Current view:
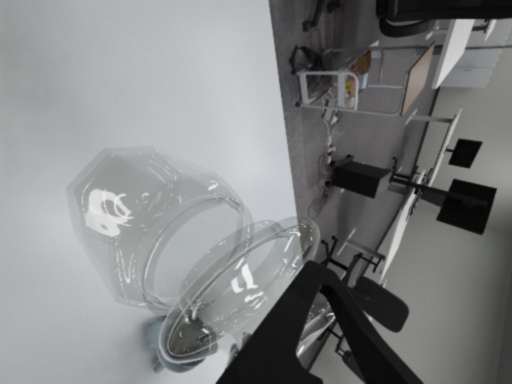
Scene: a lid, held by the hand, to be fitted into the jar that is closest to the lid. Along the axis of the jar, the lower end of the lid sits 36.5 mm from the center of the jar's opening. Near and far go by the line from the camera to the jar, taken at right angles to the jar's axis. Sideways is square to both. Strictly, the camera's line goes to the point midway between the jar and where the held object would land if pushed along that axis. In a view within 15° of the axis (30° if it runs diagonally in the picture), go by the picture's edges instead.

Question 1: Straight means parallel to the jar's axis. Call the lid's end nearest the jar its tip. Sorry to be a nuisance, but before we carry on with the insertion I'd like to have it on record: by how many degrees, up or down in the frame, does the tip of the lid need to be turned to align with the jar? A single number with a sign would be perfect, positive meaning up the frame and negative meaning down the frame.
-14°
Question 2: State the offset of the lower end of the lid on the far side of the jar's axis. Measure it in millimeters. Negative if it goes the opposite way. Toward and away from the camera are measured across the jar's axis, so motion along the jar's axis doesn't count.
-24.0
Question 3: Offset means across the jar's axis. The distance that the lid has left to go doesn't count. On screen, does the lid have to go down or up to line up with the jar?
Down
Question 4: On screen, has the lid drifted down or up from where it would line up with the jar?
Up
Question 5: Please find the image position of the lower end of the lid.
(234, 264)
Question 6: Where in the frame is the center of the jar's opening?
(209, 258)
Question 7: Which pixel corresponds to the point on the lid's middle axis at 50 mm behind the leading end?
(295, 346)
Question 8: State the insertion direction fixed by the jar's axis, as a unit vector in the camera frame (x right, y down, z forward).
[-0.73, -0.32, 0.60]
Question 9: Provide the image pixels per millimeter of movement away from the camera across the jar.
0.8
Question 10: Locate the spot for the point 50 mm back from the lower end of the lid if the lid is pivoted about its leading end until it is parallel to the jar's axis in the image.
(310, 322)
